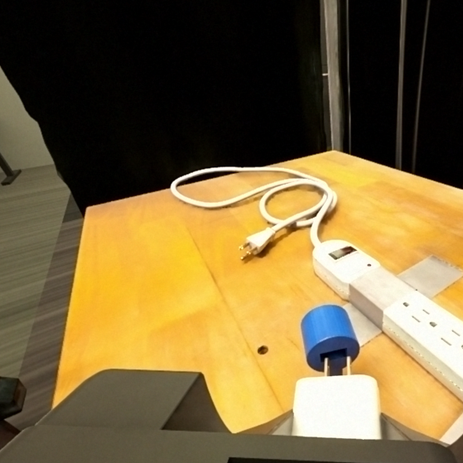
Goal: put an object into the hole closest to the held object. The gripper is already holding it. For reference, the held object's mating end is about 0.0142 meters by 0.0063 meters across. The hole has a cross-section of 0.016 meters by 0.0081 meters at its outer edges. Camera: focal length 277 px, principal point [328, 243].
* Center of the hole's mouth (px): [333, 355]
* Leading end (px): [338, 358]
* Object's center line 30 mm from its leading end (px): [337, 417]
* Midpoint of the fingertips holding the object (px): [334, 418]
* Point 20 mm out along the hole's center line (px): [342, 387]
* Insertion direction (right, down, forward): [-0.22, -0.51, 0.83]
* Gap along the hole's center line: 2.3 mm
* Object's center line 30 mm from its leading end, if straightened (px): [353, 411]
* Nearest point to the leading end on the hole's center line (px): [334, 358]
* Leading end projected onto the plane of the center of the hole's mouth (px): [337, 354]

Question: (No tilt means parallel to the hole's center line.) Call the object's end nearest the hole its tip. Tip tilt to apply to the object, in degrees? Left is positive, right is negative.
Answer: +16°

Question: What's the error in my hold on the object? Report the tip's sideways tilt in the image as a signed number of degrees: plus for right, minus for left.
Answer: 16°

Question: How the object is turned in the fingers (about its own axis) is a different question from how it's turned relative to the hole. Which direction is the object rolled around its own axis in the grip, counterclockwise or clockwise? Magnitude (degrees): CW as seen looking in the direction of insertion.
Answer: Counterclockwise, 13°

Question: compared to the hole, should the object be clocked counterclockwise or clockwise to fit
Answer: clockwise

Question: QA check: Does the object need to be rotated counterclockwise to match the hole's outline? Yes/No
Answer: No

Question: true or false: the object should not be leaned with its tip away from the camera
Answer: false
